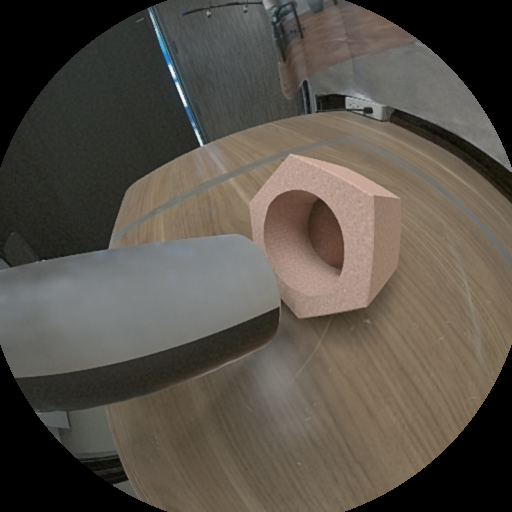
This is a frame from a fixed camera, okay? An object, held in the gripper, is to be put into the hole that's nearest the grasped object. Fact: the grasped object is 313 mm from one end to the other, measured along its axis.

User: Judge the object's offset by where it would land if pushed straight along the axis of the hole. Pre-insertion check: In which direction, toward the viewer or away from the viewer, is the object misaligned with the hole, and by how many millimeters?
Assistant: Away from the viewer, 10.7 mm
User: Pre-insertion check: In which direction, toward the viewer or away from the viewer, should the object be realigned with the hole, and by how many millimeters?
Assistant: Toward the viewer, 10.7 mm
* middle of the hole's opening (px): (297, 243)
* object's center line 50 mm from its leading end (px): (112, 325)
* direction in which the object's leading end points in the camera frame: [0.77, -0.14, 0.62]
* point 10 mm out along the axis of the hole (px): (281, 248)
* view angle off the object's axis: 58 deg
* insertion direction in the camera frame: [0.80, -0.23, 0.55]
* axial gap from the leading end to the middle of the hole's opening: 27.8 mm
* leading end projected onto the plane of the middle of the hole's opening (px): (290, 272)
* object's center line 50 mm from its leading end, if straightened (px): (118, 334)
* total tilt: 7 deg
